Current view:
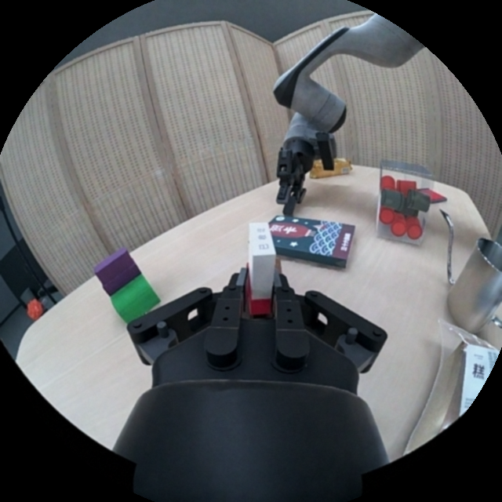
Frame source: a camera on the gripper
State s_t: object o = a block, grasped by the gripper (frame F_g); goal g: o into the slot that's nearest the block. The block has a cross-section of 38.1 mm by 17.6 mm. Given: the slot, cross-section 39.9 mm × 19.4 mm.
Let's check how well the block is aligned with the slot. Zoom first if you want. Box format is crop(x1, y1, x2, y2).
crop(160, 210, 310, 360)
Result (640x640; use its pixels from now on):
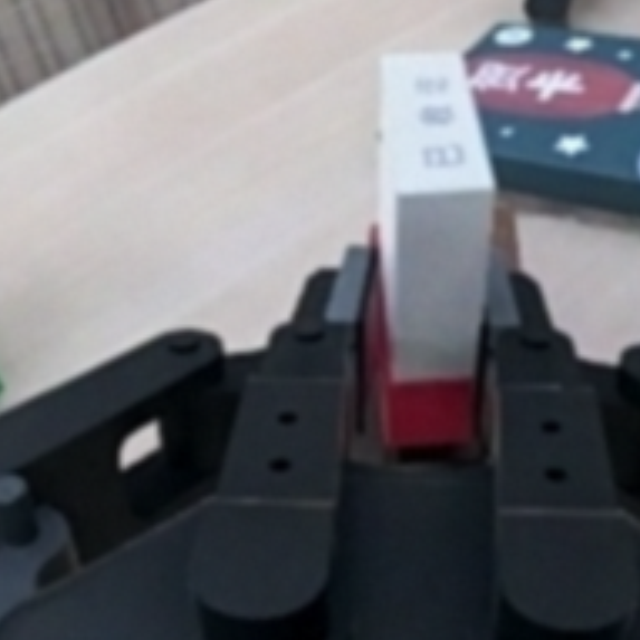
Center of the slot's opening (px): [432, 386]
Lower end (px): [422, 364]
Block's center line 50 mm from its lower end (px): [429, 188]
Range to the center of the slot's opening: 17.1 cm
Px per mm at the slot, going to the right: 4.7
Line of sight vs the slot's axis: 41°
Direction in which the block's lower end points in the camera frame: [0.01, 0.74, 0.67]
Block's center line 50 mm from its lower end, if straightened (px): [370, 167]
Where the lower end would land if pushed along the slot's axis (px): [427, 385]
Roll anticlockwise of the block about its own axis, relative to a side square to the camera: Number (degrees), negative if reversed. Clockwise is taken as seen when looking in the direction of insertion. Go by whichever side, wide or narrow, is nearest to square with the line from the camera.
+8
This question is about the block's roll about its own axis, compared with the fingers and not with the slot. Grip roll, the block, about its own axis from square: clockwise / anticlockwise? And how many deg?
Anticlockwise, 7°
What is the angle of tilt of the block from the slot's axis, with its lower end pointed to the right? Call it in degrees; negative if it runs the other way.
-10
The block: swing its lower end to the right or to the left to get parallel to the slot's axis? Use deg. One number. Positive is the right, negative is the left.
+10
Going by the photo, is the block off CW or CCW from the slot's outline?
It's off 6° CCW.
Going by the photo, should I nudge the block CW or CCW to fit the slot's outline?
Nudge it 6° CW.
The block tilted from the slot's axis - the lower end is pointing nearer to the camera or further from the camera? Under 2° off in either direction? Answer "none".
Further
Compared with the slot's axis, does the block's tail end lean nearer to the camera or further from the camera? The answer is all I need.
Nearer
